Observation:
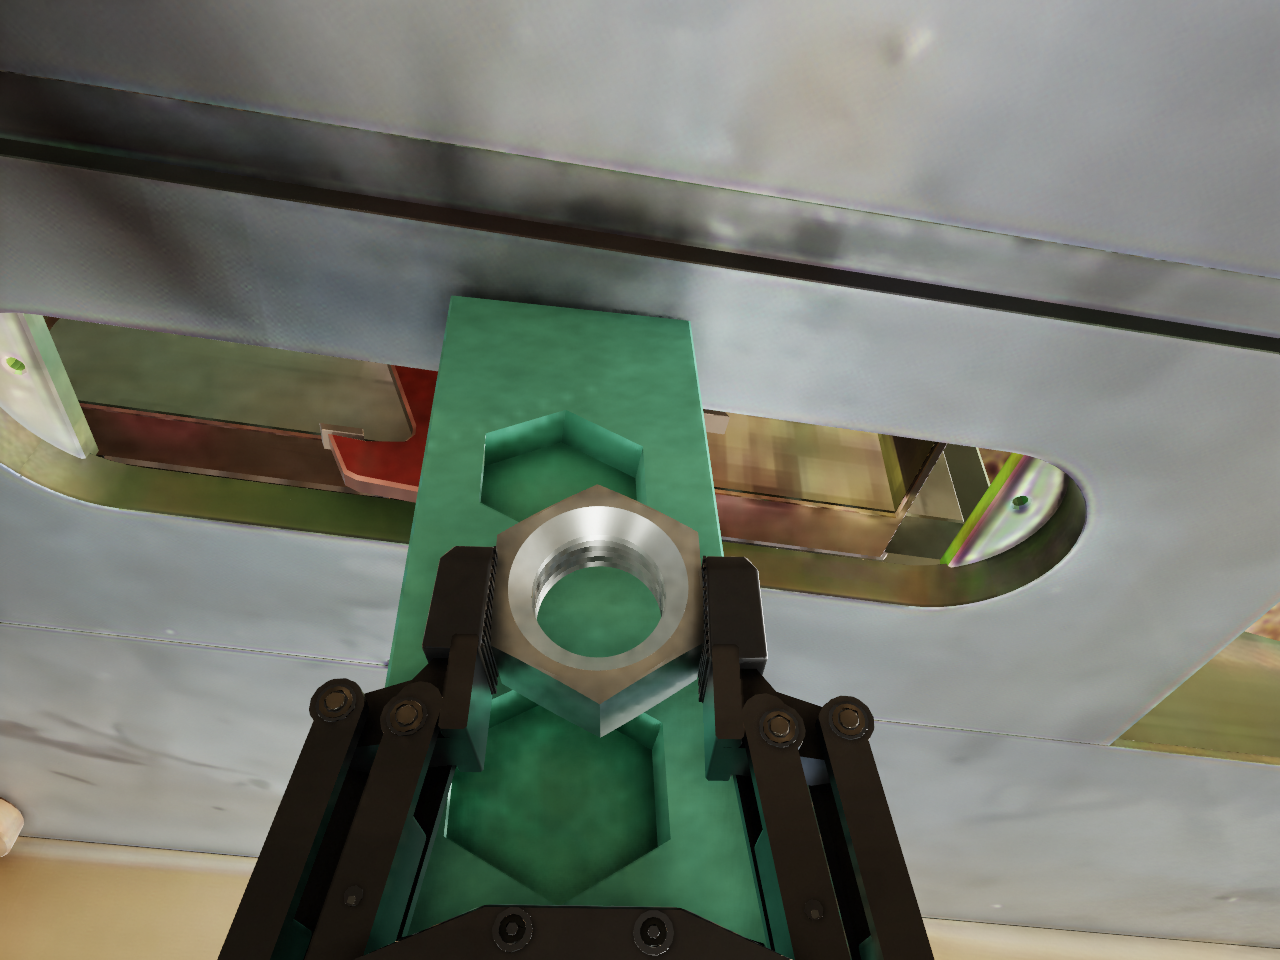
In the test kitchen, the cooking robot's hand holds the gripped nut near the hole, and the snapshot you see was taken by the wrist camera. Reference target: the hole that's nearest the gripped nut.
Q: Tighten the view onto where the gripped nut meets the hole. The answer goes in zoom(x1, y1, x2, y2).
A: zoom(200, 240, 920, 960)
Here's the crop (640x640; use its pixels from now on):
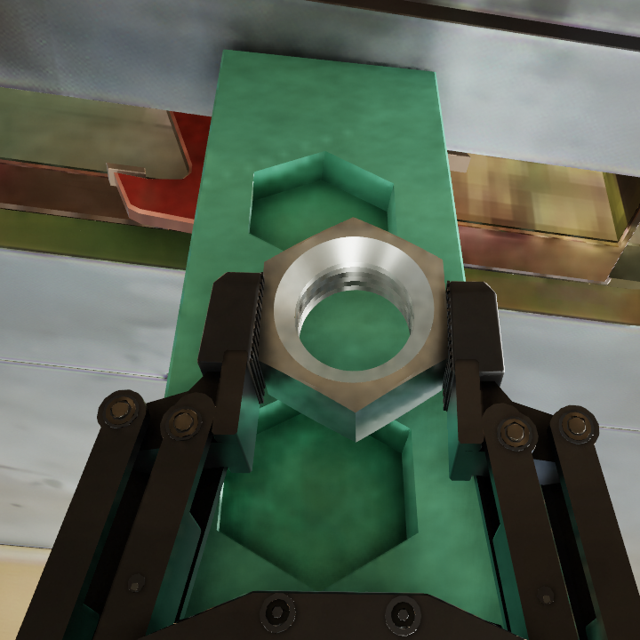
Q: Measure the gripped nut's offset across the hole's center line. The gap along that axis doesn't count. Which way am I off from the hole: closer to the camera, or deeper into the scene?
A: Deeper into the scene.
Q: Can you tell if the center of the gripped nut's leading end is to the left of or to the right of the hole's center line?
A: right
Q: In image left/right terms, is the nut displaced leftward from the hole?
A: No
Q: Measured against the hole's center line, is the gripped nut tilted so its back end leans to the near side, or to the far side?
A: near side
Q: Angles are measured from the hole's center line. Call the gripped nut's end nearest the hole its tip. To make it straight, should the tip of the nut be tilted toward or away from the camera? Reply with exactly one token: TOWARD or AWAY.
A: TOWARD
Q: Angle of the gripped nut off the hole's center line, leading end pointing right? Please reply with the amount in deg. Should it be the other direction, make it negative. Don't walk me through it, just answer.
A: +6
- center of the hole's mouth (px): (320, 476)
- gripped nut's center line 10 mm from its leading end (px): (354, 326)
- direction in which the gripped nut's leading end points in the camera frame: [-0.03, 0.53, 0.84]
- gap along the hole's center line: 17.6 mm
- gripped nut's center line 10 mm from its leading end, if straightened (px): (361, 318)
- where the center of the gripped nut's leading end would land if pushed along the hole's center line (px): (344, 392)
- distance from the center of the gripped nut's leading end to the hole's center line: 19.4 mm
